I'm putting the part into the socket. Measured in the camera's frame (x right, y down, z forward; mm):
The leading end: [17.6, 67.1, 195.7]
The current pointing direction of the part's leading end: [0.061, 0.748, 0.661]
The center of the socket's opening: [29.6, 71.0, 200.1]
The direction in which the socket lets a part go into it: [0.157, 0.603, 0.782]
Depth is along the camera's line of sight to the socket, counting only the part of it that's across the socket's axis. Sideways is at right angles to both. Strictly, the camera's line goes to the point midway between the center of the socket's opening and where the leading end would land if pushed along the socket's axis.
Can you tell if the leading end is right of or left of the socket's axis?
left
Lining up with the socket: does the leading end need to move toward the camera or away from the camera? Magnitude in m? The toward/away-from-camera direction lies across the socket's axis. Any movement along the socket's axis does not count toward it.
toward, 0.0017 m
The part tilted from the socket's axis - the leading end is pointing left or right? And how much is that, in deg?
left, 7 degrees
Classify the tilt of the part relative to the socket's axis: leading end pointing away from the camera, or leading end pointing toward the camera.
toward
